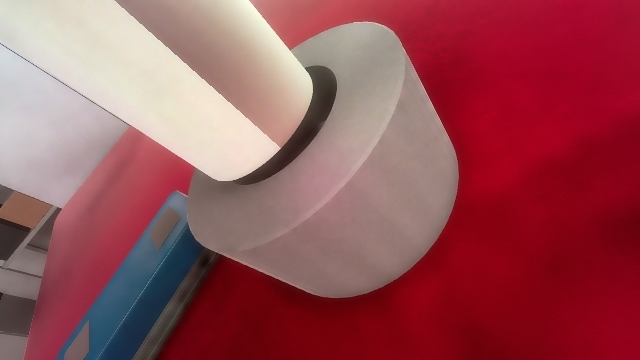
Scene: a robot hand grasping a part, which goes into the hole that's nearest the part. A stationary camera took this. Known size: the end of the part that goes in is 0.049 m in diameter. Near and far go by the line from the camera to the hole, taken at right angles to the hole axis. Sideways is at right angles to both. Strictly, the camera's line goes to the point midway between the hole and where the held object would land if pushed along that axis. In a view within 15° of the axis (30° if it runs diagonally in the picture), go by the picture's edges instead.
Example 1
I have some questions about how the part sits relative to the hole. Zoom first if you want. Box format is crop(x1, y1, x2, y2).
crop(170, 0, 470, 300)
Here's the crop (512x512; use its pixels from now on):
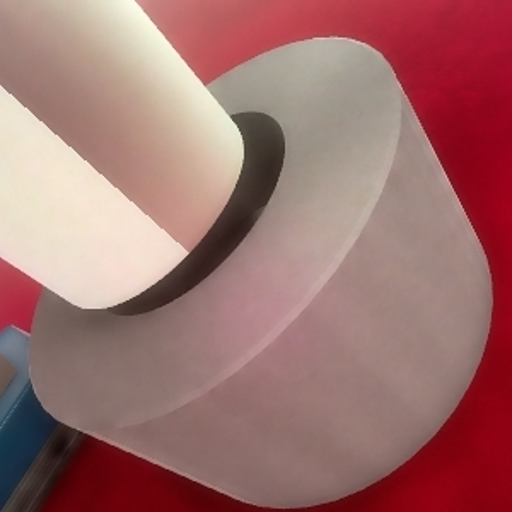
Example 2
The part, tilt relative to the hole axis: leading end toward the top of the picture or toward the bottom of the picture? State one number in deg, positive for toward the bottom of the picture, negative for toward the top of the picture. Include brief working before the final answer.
Leading end at (152, 213)
20 mm back along its center line: (73, 142)
If it were straight, that would be at (73, 143)
The difference has a component of 1.4 px toward the top of the picture
At about 5.54 px/mm, that's 1.4 / 5.54 = 0.3 mm
Its back end leans asin(0.3 / 20) = 1° that way, so its leading end points toward the bottom of the picture
Answer: 1
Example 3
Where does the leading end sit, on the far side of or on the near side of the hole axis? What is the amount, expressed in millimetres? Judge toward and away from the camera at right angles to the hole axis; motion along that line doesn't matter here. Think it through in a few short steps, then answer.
Leading end at (152, 213), hole at (179, 207)
Gap along the axis ≈ 0.8 mm
Pushed straight in, it lands at (155, 215)
Its miss has a component of 12.4 px to the far side
Scale that way ≈ 2.14 px/mm
Offset = 12.4 / 2.14 = 5.8 mm
Answer: 5.8 mm to the far side
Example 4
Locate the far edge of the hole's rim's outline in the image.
(143, 177)
